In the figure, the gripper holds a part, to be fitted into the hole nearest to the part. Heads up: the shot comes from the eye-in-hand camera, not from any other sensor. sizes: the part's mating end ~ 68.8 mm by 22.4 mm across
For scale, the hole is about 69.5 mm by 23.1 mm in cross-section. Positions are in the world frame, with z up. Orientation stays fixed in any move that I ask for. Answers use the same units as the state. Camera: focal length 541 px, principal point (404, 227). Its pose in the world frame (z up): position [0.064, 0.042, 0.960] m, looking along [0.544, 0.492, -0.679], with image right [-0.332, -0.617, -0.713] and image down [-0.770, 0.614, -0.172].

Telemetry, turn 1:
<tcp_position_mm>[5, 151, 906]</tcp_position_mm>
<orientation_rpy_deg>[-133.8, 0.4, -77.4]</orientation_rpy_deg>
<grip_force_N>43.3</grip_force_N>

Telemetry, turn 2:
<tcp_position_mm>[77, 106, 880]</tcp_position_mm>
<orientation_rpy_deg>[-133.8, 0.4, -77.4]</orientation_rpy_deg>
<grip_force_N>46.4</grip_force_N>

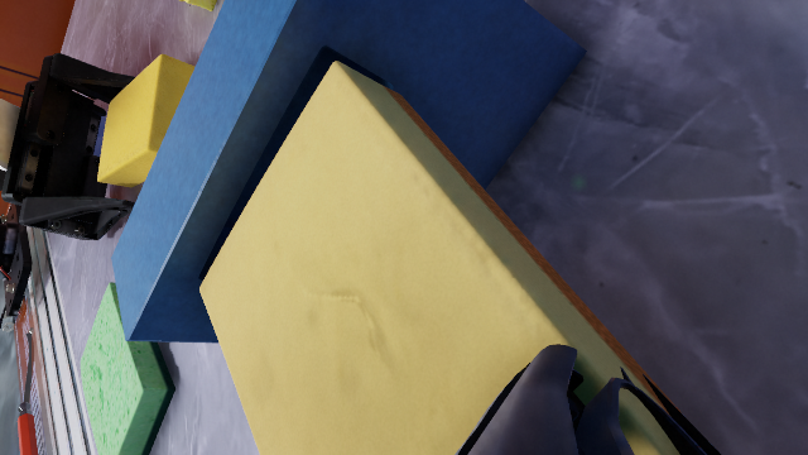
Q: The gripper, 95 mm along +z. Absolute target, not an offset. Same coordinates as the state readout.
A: [77, 106, 975]
